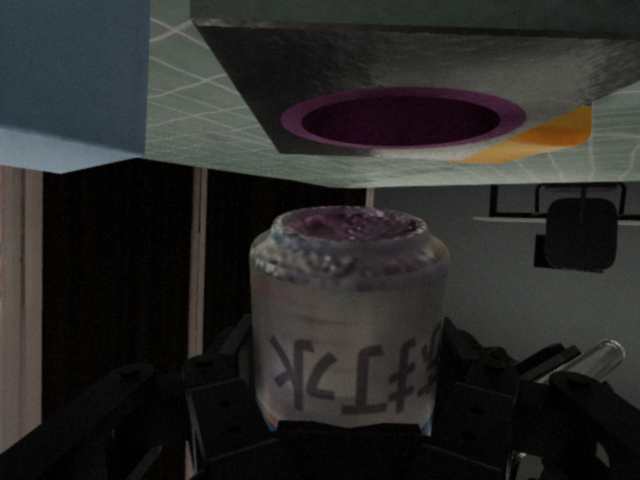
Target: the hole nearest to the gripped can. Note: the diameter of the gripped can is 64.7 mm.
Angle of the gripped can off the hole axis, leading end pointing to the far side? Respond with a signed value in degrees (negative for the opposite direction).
-14
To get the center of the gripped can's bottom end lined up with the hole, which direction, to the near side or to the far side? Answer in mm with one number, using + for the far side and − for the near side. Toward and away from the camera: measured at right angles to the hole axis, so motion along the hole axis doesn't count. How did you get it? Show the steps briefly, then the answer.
Leading end at (349,220), hole at (395,127)
Gap along the axis ≈ 33.6 mm
Pushed straight in, it lands at (353,115)
Its miss has a component of 11.9 px to the near side
Scale that way ≈ 0.78 px/mm
Offset = 11.9 / 0.78 = 15.3 mm
So: 15.3
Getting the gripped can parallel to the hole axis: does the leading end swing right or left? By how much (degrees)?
0 degrees
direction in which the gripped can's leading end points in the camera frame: [0.01, -0.96, -0.28]
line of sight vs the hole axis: 76 degrees
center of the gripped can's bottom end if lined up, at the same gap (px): (391,221)
